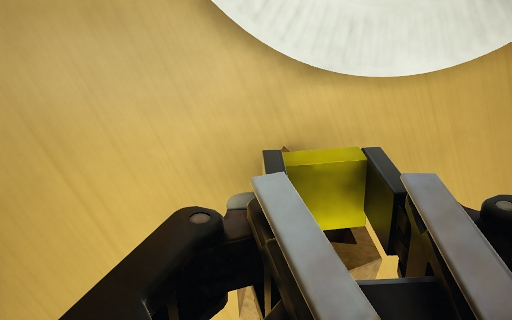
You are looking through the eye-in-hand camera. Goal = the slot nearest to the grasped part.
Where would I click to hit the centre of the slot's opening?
(313, 230)

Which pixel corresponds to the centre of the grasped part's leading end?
(318, 222)

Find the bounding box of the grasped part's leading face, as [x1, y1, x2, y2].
[273, 210, 366, 235]

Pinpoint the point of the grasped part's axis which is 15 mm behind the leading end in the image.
(320, 186)

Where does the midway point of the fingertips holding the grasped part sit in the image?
(319, 173)

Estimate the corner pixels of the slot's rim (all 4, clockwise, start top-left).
(269, 216), (348, 223), (357, 244), (274, 236)

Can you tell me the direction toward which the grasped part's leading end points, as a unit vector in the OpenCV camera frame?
[0.02, 0.91, 0.40]

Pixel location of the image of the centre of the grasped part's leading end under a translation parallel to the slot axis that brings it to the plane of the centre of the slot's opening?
(313, 241)

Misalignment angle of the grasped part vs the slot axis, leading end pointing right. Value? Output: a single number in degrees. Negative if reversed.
12

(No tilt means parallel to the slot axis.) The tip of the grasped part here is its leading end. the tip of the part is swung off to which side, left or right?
right

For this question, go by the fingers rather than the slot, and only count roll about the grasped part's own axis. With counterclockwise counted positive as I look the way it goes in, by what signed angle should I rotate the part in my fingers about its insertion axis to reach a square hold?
-6°

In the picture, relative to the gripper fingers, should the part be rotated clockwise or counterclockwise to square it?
It should be rotated clockwise.

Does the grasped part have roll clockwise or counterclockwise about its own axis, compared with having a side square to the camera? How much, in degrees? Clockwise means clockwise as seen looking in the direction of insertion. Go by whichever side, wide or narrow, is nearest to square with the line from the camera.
17° counterclockwise

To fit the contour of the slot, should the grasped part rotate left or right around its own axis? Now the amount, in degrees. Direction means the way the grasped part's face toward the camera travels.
3° left

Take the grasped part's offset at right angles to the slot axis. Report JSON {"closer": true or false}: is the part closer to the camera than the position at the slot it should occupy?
{"closer": true}

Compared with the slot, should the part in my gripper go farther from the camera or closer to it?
It should go farther from the camera.
